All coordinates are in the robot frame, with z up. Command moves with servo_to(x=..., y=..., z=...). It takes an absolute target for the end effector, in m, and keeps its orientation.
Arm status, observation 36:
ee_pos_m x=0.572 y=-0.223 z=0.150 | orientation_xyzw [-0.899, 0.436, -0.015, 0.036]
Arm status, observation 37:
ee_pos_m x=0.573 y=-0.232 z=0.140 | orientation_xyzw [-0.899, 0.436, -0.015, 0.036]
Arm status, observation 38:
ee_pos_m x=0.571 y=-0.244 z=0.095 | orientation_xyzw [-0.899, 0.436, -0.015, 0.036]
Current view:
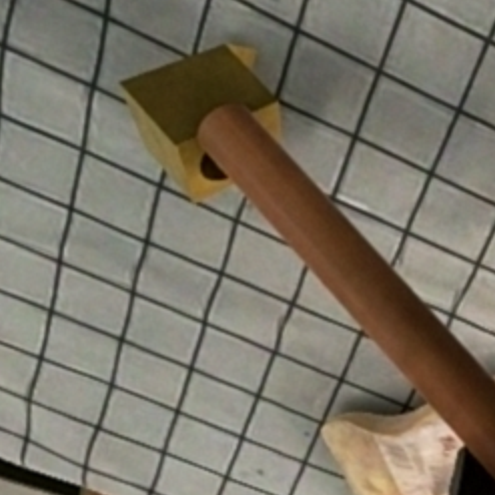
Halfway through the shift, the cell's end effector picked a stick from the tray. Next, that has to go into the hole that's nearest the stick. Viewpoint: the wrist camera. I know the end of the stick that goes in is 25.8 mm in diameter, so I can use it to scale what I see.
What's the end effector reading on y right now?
-0.244
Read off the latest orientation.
[-0.899, 0.436, -0.015, 0.036]
